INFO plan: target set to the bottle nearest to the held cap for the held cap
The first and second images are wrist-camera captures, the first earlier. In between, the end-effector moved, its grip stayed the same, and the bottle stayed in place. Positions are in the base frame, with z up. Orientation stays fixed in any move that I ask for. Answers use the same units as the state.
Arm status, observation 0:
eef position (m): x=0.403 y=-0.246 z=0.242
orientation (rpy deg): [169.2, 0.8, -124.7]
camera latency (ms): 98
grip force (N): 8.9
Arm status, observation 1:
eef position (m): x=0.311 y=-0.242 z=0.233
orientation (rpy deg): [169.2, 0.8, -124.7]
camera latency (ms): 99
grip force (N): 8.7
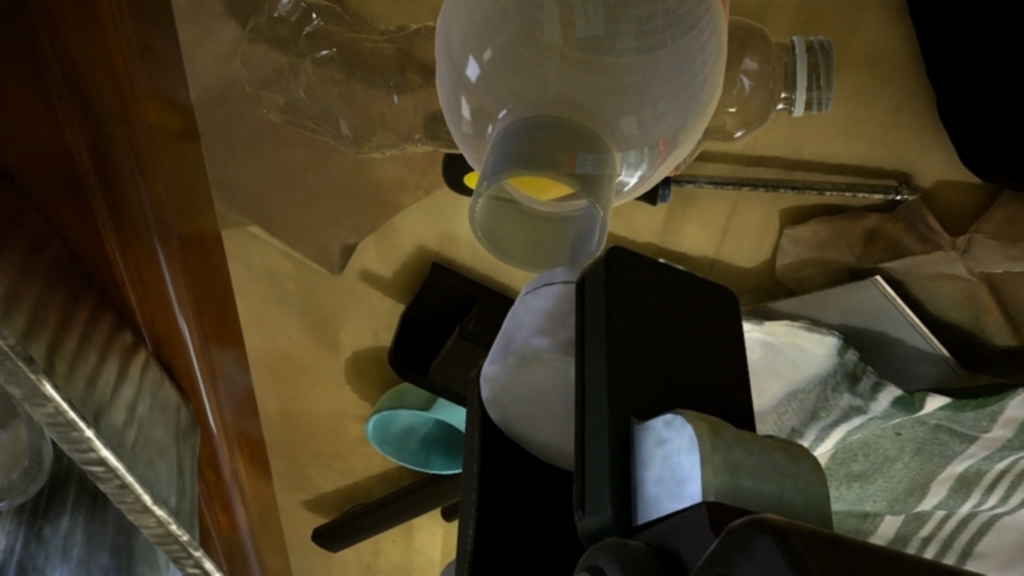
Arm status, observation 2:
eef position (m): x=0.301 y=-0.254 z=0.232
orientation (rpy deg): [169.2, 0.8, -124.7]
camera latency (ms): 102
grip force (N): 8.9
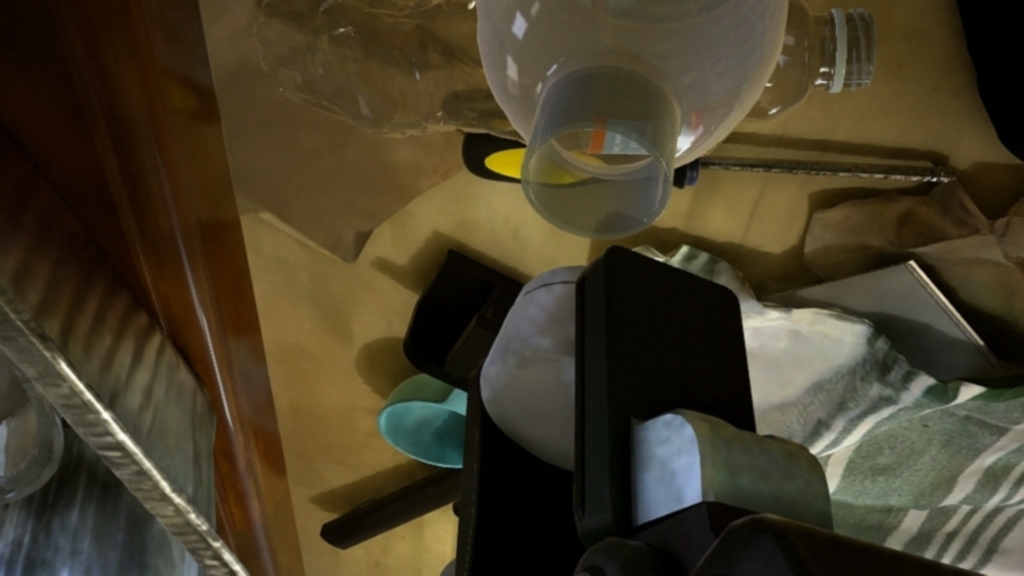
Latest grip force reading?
8.9 N

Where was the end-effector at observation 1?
x=0.311 y=-0.242 z=0.233

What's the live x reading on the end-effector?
0.301 m

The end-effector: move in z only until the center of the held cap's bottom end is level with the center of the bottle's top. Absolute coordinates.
x=0.301 y=-0.254 z=0.199

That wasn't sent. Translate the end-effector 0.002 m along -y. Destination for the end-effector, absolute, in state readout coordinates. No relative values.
x=0.301 y=-0.256 z=0.232
